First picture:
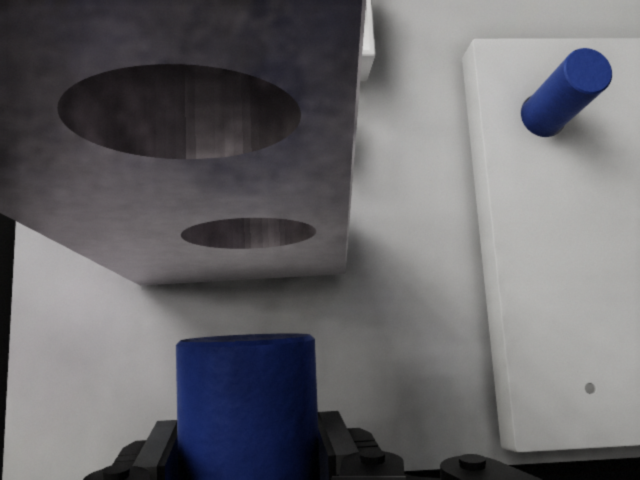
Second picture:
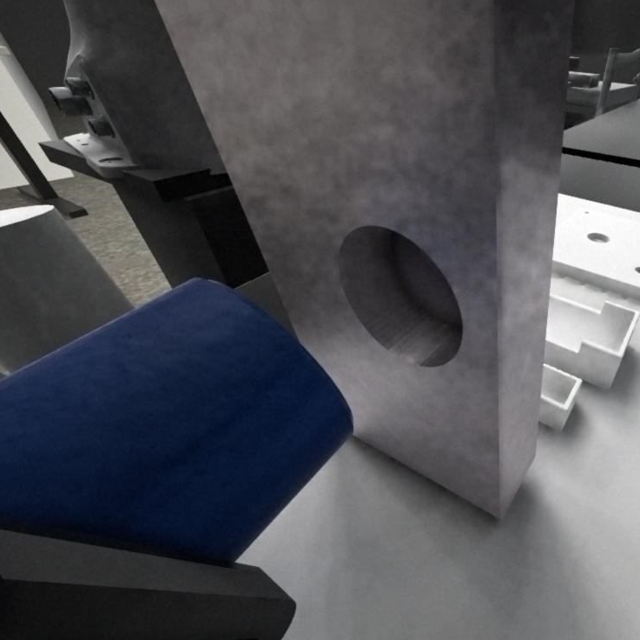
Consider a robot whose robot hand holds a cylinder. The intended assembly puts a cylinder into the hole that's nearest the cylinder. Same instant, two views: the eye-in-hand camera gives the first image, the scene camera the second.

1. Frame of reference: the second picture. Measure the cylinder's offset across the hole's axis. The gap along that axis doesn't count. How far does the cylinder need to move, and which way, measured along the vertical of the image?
3 mm toward the bottom

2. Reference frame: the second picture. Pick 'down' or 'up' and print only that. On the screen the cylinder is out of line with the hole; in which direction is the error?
up

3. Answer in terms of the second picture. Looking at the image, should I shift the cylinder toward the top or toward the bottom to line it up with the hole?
Shift it toward the bottom of the image.

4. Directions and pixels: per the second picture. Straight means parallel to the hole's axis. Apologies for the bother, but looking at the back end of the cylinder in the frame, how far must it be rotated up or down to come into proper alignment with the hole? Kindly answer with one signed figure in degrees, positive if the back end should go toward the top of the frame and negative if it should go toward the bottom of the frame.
+5°

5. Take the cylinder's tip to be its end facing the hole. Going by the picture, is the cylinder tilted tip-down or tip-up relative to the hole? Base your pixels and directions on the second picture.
tip-up

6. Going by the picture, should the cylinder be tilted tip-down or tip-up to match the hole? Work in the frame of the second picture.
tip-down

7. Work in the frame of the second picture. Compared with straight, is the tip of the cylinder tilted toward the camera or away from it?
The tip is tilted 5° toward the camera.
